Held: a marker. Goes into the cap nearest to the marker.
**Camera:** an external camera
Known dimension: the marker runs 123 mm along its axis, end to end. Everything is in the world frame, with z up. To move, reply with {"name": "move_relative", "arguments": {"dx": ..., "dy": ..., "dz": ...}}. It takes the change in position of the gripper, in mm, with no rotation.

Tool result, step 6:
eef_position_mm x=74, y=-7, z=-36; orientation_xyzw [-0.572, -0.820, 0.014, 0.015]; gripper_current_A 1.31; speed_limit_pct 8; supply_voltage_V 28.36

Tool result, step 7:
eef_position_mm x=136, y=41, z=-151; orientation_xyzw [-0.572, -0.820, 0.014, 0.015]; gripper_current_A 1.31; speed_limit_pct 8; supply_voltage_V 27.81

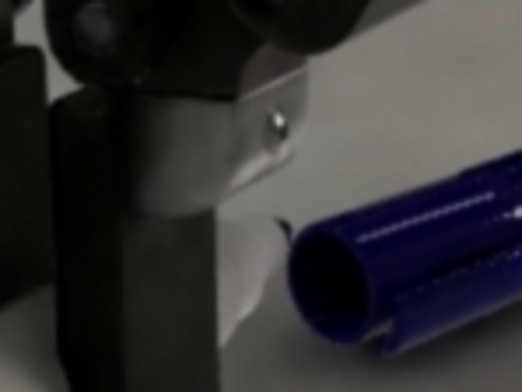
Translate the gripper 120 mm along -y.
{"name": "move_relative", "arguments": {"dx": 0, "dy": -120, "dz": 0}}

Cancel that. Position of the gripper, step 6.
x=74, y=-7, z=-36
